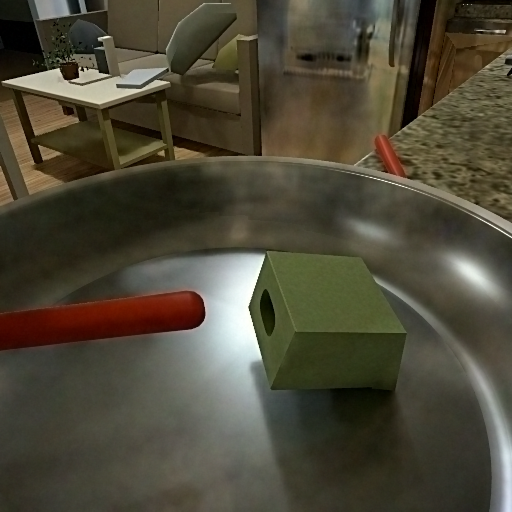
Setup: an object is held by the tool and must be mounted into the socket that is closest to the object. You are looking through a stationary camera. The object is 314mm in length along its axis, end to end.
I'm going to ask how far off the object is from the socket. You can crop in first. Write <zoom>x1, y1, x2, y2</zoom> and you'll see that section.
<zoom>60, 170, 330, 440</zoom>
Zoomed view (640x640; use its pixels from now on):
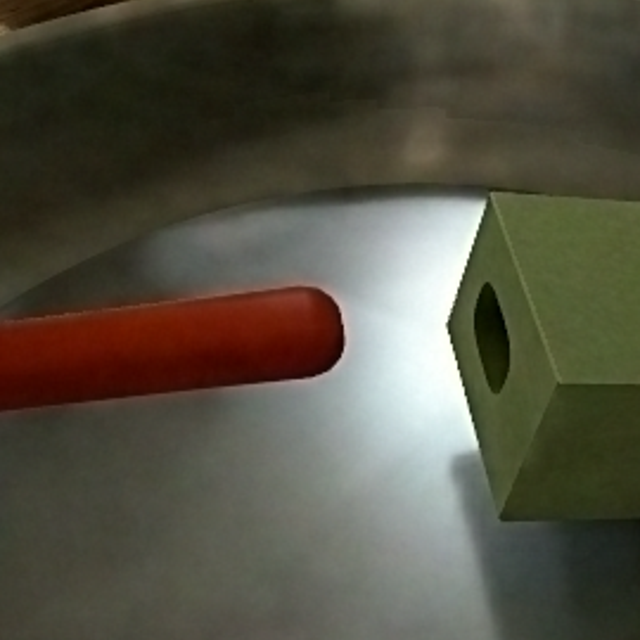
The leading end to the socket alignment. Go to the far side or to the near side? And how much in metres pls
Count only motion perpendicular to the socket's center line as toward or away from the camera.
far side, 0.0068 m
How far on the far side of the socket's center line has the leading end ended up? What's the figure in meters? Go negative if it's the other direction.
-0.0068
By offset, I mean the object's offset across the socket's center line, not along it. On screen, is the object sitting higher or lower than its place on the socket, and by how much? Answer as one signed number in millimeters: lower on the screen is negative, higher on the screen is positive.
+1.1 mm
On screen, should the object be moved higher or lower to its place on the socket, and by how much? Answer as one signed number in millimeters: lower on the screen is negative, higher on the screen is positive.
-1.1 mm
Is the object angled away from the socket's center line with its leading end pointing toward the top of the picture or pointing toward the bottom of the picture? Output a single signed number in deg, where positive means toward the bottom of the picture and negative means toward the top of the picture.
-8
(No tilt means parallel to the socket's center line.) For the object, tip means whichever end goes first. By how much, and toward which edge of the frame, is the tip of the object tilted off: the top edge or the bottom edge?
8° toward the top edge
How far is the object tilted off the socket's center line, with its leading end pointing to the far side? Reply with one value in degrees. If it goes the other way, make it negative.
-7
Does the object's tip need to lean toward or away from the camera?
It needs to lean away from the camera.
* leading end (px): (341, 326)
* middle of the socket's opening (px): (491, 337)
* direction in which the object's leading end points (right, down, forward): [0.97, -0.09, 0.22]
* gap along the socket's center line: 0.0283 m
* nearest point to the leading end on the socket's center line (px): (333, 333)
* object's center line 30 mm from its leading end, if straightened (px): (150, 320)
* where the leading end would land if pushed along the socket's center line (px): (505, 331)
